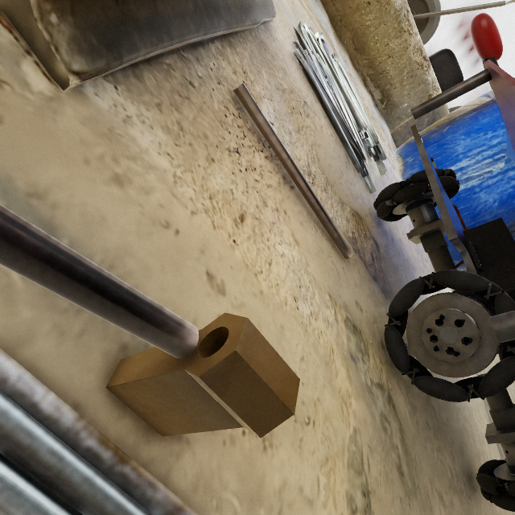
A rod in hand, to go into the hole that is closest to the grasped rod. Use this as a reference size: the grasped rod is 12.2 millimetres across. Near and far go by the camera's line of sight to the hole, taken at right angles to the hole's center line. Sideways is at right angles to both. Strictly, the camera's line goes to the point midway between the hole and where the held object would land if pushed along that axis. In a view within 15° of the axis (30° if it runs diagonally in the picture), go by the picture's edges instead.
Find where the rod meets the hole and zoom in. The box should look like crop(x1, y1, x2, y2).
crop(100, 230, 270, 400)
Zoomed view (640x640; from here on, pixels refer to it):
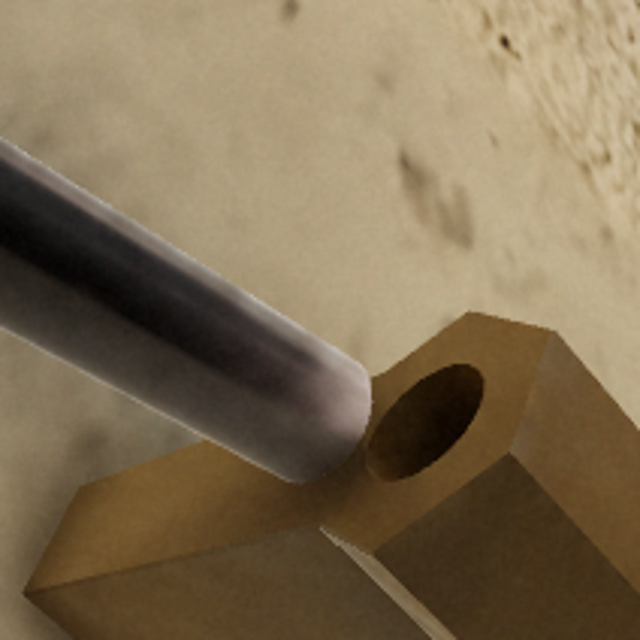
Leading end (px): [327, 423]
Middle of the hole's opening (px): [424, 421]
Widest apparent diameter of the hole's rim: 151 px
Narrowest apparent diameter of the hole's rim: 71 px
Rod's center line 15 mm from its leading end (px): [208, 354]
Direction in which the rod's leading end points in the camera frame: [0.58, 0.53, 0.62]
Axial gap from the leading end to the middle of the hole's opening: 3.4 mm
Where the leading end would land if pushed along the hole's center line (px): [350, 447]
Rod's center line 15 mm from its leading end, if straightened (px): [221, 314]

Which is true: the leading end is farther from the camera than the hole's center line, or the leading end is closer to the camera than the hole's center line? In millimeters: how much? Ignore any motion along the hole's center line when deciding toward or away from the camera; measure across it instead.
6.5 mm farther

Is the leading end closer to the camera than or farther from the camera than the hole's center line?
Farther

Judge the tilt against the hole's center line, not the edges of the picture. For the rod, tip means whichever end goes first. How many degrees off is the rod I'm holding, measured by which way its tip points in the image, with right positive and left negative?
11°

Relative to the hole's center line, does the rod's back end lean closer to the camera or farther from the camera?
Closer
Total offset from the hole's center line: 9.1 mm
